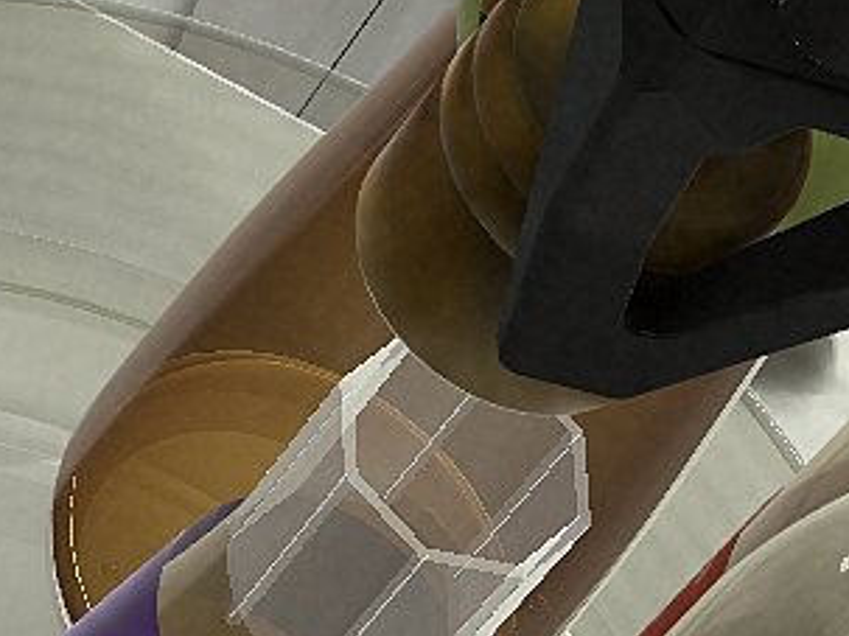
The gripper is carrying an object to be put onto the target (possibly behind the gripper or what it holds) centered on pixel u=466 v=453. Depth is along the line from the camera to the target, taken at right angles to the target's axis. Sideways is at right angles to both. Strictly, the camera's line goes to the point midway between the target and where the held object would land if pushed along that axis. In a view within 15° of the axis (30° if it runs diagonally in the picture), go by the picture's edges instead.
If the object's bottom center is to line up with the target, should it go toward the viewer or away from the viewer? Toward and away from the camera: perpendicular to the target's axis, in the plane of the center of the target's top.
Toward
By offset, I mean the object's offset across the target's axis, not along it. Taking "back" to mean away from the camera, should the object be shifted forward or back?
forward
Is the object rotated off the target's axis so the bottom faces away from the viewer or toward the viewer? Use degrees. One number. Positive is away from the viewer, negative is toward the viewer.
0
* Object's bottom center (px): [507, 270]
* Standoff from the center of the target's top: 8 mm
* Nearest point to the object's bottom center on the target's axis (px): [500, 412]
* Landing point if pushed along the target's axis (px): [474, 311]
